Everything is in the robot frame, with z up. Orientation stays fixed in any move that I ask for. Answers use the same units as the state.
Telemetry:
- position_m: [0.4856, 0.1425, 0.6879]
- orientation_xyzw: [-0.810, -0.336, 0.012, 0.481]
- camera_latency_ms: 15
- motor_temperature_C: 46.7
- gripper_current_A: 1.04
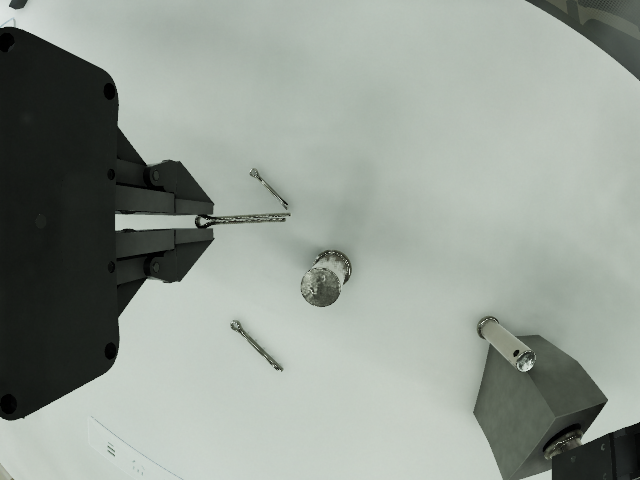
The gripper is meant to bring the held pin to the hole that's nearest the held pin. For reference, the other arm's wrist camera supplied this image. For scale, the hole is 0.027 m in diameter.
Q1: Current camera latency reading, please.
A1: 15 ms

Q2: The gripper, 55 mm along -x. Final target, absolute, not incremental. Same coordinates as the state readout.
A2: [0.4306, 0.1425, 0.6879]
